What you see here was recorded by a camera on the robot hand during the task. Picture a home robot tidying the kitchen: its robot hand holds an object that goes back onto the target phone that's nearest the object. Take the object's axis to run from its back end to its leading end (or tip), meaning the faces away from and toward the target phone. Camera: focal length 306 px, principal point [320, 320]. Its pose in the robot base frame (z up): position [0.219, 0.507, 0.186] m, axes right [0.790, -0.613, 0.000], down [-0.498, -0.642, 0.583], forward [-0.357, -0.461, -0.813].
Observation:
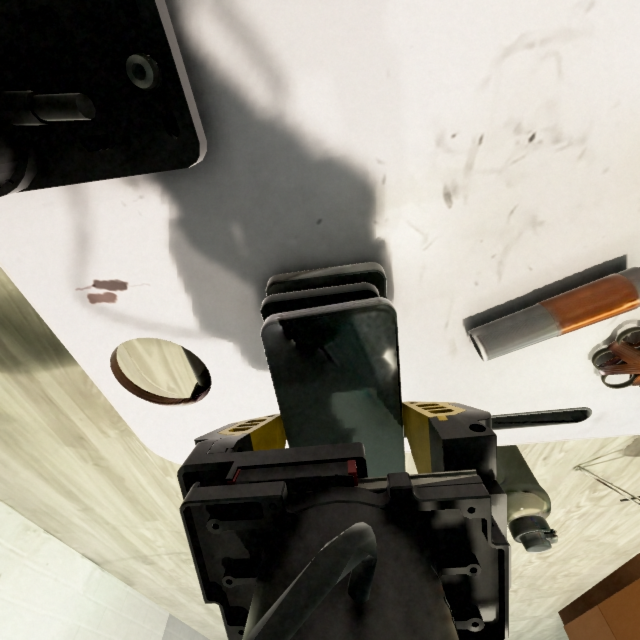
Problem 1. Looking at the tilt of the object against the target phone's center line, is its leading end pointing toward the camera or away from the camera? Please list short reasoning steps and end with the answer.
If it were straight, the object would be seen about 53° from end-on
It's seen about 40° from end-on
Its back end leans 53 - 40 = 13° toward the camera, so its leading end points away from the camera
Answer: Away
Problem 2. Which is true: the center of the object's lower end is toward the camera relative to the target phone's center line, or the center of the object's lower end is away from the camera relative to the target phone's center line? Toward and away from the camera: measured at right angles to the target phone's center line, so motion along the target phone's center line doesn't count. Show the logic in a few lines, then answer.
Leading end at [342, 413], target phone at [335, 387]
Gap along the axis ≈ 27.0 mm
Pushed straight on, it lands at [339, 382]
Its miss has a component of 4.9 px toward the camera
Scale that way ≈ 0.95 px/mm
Offset = 4.9 / 0.95 = 5.2 mm
Answer: Toward
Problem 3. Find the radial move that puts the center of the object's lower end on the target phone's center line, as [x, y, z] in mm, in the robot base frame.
[-5.7, -2.4, 0.0]
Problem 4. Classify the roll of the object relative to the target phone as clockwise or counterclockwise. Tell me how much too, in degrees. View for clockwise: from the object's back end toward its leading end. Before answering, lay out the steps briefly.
Across its leading end, its midline runs from [286, 419] to [398, 406]
Matched to the target phone, that would run from [286, 420] to [398, 405]
So it's rolled about 1° clockwise
Answer: Clockwise, 1°
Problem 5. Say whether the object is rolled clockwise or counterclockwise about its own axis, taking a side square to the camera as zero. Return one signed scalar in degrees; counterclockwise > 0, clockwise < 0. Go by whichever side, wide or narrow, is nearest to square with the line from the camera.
3
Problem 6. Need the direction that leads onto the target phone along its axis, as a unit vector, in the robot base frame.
[0.00, 0.00, -1.00]
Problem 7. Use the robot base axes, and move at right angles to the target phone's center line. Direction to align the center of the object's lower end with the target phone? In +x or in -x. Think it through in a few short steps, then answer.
Move right ≈ -3.5 mm, along [0.83, -0.55, 0.00]
Move away from the camera ≈ 5.2 mm, along [-0.55, -0.83, 0.00]
x: -3.5 × 0.83 + 5.2 × -0.55 = -5.8 mm
Answer: -x
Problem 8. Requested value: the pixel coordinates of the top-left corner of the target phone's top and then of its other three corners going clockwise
[256, 305], [379, 287], [389, 443], [306, 451]
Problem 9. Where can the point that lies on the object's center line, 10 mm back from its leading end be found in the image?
[342, 423]
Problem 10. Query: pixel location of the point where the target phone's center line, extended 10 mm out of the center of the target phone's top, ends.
[335, 397]
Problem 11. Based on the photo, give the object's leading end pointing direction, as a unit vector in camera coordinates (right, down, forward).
[0.01, -0.40, 0.92]
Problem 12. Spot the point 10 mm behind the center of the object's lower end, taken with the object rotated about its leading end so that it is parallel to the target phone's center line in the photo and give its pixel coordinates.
[342, 426]
